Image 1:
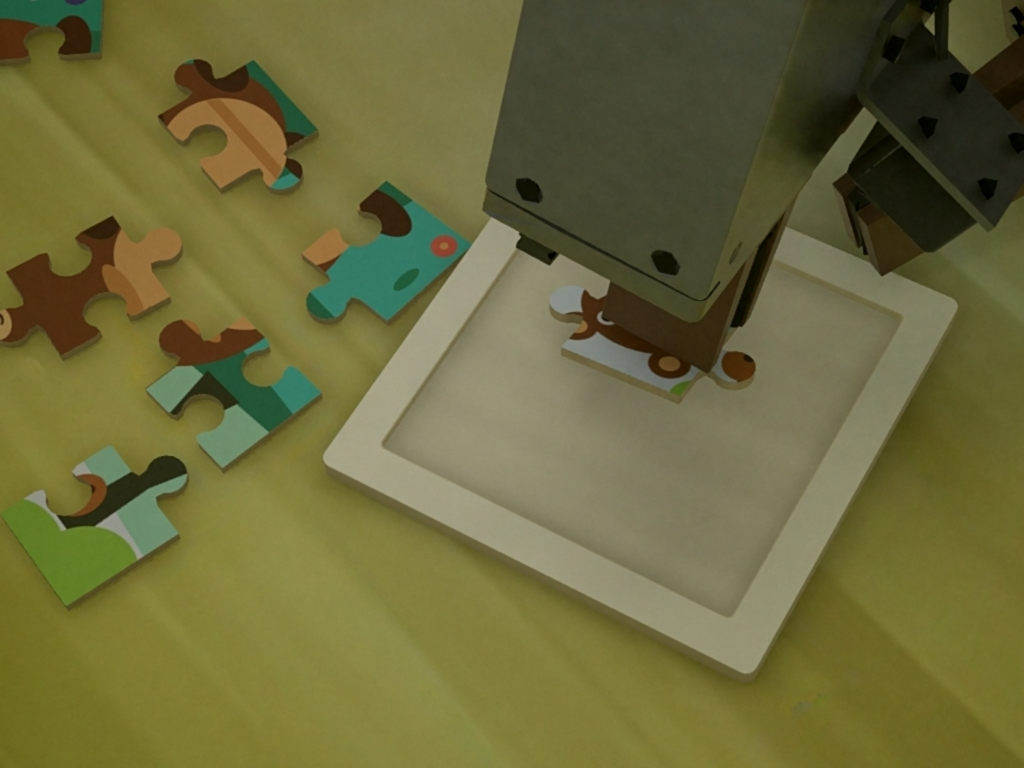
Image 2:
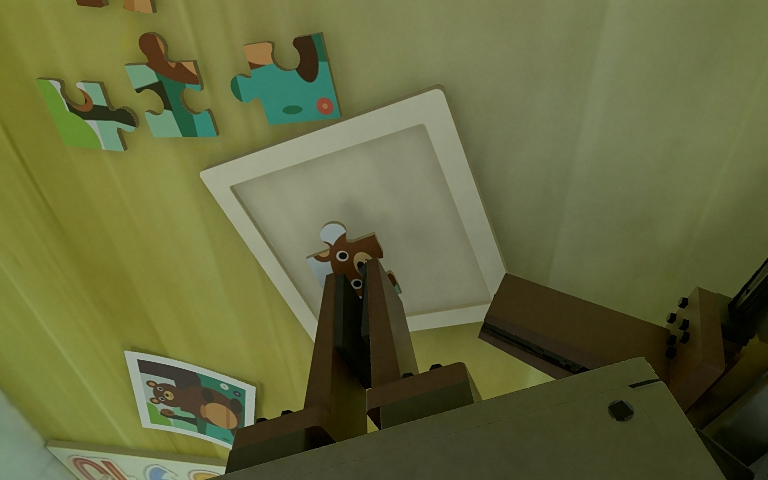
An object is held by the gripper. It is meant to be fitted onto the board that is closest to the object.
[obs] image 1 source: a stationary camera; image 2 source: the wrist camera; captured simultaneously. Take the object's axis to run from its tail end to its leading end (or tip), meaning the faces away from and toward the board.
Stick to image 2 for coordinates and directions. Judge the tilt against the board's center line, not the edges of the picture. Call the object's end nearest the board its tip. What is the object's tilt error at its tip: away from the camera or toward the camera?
The tip is off by 12° away from the camera.
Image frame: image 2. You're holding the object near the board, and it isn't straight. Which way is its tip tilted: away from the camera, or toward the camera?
away
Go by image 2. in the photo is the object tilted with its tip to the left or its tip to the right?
left
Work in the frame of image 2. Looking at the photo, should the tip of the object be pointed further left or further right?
It should be pointed further right.
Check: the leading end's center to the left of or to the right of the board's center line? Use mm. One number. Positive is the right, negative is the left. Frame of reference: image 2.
+1
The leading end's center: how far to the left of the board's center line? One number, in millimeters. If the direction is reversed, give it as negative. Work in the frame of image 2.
-1
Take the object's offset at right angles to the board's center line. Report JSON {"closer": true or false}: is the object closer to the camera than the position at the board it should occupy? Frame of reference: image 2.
{"closer": false}
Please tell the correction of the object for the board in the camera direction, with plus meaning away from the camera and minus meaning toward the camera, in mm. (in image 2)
-1 mm
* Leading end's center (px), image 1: [650, 341]
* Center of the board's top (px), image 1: [645, 385]
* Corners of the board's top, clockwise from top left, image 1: [570, 175], [904, 321], [730, 625], [379, 451]
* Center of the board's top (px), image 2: [365, 243]
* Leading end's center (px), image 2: [355, 273]
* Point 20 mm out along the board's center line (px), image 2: [353, 272]
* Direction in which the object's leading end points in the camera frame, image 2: [0.00, -0.46, 0.89]
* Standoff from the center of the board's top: 19 mm
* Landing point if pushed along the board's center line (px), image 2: [366, 244]
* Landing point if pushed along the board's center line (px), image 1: [648, 387]
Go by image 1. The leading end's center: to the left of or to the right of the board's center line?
Right
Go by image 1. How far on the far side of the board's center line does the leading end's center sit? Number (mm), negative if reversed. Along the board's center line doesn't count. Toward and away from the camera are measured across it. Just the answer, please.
0
